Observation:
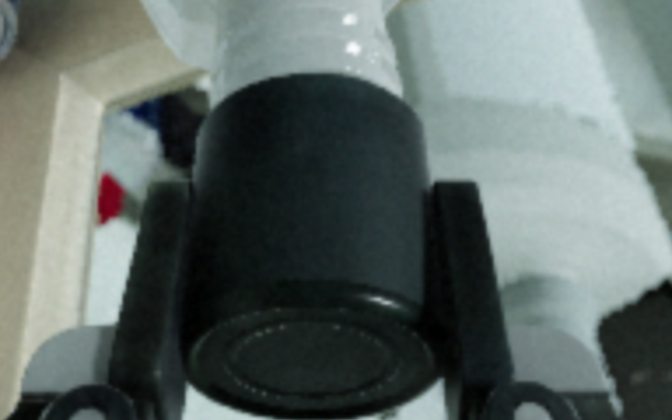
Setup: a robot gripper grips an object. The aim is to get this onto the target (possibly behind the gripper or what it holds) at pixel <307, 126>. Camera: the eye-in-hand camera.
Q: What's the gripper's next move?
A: Swing the object's rear end 5° right and 3° farther from the camera, pivoting on its leading end. Then slide it straight on.
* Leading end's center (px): (311, 147)
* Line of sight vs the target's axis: 54°
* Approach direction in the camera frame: [-0.07, -0.71, 0.70]
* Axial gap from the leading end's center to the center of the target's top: 5.3 mm
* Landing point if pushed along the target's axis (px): (309, 123)
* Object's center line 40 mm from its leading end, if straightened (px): (332, 368)
